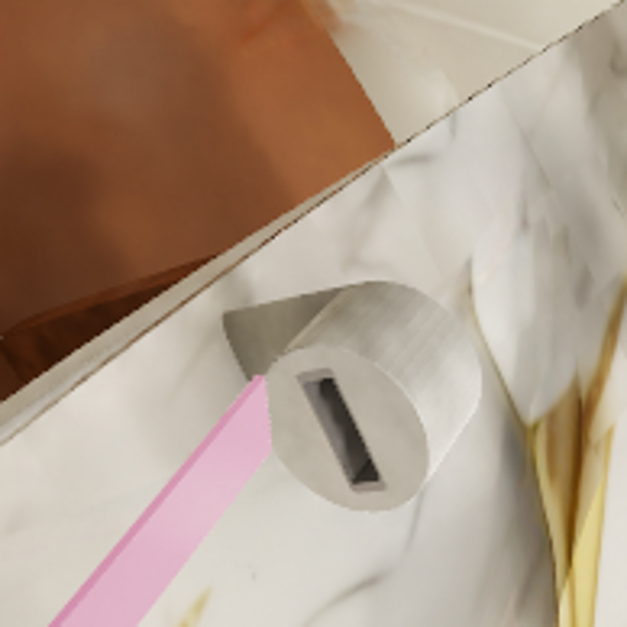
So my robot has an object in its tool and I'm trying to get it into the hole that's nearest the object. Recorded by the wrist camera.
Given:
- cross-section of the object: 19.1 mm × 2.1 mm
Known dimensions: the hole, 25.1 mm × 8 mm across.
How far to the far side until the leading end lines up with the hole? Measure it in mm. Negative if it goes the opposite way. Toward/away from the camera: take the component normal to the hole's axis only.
-6.5

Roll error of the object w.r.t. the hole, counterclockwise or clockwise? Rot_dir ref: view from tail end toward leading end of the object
clockwise

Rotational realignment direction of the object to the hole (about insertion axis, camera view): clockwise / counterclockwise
counterclockwise

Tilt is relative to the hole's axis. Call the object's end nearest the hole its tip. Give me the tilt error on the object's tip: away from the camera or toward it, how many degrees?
Away from the camera, 2°

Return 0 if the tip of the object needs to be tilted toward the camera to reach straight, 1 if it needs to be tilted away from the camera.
0

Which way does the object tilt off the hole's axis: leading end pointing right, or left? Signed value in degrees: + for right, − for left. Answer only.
-3

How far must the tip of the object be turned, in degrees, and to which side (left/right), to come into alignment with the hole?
3 degrees, right

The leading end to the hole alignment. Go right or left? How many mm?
right, 14.8 mm

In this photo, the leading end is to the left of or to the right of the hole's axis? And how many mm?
left, 14.8 mm

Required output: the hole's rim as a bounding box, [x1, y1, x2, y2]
[301, 376, 381, 484]

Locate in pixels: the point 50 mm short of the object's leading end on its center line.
x=162, y=541

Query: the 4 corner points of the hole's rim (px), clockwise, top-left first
x=301, y=383, x=332, y=376, x=381, y=480, x=351, y=484

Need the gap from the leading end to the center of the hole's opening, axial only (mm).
5.2 mm

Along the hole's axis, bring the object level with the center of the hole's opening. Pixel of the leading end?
x=275, y=401

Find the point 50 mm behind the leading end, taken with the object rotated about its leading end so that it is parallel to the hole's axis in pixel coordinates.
x=148, y=538
